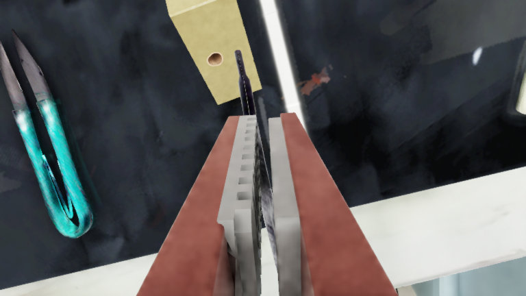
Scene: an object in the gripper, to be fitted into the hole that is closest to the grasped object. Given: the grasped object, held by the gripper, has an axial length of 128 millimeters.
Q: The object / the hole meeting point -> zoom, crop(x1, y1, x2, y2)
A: crop(180, 0, 330, 150)
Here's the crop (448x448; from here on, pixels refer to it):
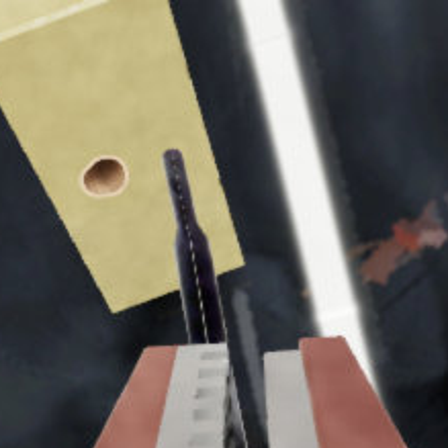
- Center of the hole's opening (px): (105, 177)
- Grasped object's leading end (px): (171, 154)
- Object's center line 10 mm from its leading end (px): (191, 244)
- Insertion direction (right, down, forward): [-0.29, -0.83, 0.48]
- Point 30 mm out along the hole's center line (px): (168, 375)
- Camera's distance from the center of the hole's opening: 11.1 cm

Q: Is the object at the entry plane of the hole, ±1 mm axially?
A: No
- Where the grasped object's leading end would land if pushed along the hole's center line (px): (139, 69)
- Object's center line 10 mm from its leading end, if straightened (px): (198, 225)

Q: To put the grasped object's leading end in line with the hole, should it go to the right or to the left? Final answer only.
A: Left

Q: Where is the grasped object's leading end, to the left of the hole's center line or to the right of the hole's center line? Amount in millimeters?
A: Right, 8 mm

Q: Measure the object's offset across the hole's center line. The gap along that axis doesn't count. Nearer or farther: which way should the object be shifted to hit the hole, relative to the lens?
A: Farther

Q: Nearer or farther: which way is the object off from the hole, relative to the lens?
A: Nearer

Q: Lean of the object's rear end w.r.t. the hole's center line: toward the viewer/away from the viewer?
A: Away

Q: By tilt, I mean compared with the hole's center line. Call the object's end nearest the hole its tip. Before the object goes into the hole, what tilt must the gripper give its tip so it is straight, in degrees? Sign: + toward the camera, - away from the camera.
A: -16°
